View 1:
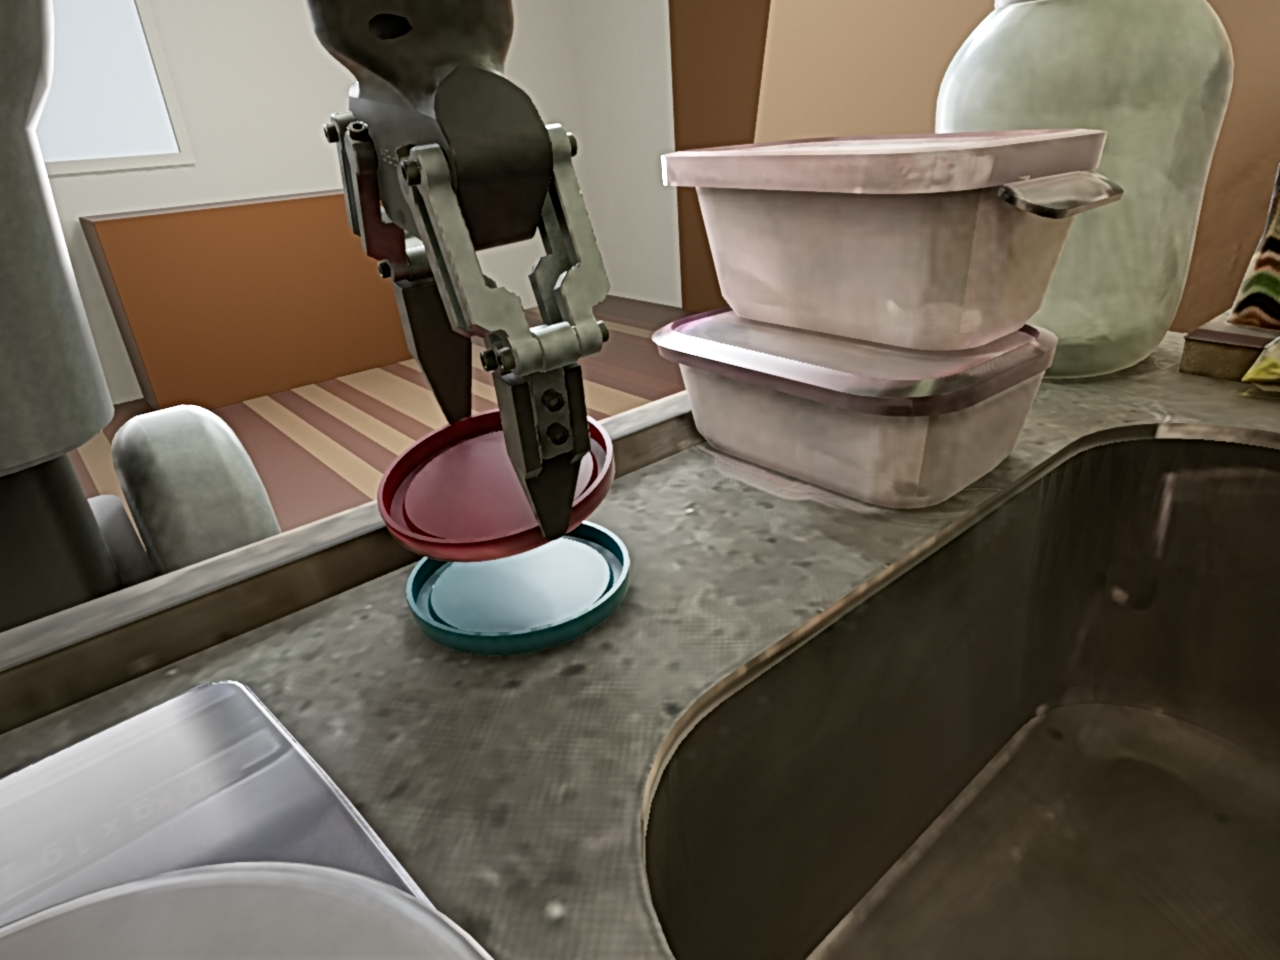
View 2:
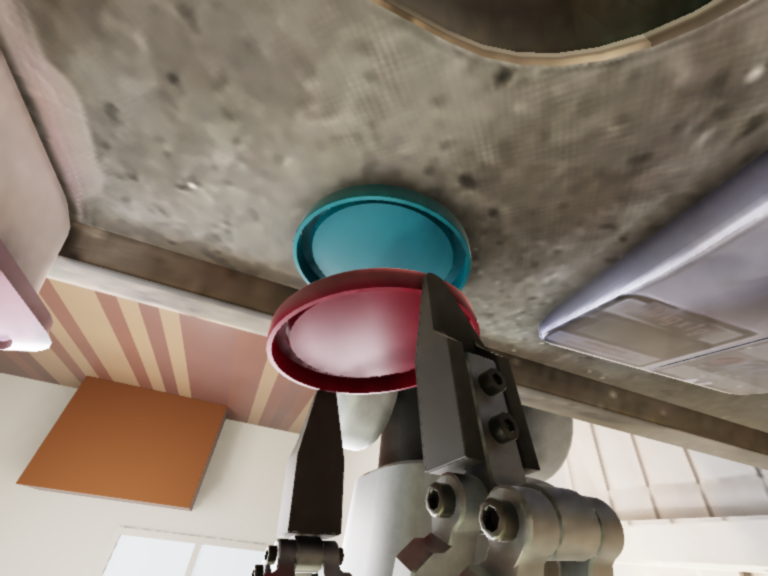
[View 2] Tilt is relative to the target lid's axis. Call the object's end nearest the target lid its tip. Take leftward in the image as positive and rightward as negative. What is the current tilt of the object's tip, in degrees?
11°

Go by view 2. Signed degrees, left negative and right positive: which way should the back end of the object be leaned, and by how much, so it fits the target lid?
-11°

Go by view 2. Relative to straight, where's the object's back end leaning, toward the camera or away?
It's leaning toward the camera.

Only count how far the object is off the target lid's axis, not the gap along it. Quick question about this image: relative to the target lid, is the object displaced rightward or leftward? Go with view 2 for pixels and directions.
It's displaced rightward.

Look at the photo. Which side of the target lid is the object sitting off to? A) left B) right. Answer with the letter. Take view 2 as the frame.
B

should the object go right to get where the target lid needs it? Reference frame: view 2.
no

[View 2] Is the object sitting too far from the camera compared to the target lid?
Yes

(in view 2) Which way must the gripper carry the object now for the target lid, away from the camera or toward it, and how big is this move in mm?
Toward the camera, 1.5 mm.
